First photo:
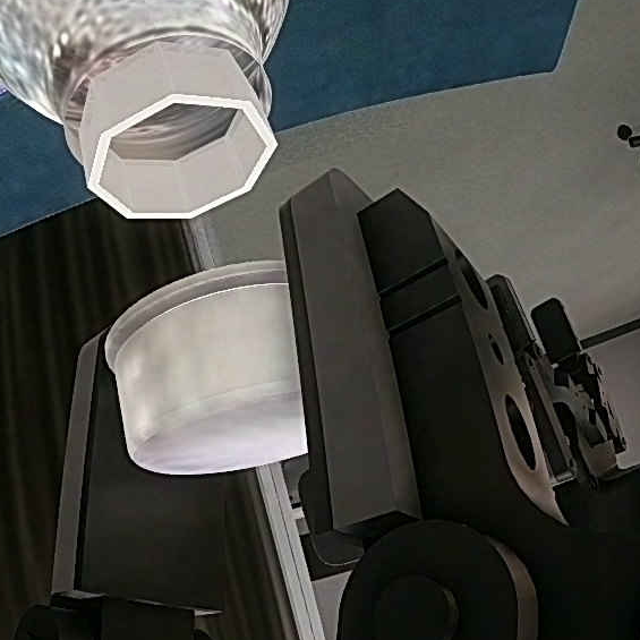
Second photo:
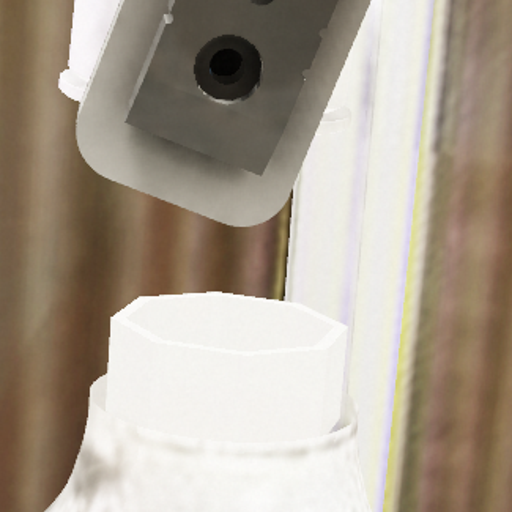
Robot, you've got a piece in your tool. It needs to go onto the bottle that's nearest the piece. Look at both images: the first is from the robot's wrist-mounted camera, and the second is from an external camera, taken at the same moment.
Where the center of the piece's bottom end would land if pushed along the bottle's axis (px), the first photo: [191, 186]
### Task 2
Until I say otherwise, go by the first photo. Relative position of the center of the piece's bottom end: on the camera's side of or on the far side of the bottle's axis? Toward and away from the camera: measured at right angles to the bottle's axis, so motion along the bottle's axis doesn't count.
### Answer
Far side
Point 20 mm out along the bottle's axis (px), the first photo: [220, 292]
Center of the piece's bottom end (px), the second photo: [204, 105]
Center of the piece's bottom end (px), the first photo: [234, 331]
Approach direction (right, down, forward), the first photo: [-0.24, -0.91, 0.33]
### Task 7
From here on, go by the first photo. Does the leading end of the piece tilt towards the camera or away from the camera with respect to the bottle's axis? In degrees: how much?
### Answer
Away, 2.2°
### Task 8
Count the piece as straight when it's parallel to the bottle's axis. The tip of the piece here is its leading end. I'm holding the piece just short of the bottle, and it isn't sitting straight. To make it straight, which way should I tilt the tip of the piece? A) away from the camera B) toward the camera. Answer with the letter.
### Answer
B
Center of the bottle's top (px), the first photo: [183, 164]
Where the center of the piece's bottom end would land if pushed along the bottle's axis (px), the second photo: [190, 312]
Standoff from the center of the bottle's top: 23.0 mm
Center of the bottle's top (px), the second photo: [230, 321]
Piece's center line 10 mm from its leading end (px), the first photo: [252, 408]
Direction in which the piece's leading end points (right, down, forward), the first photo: [-0.19, -0.91, 0.36]
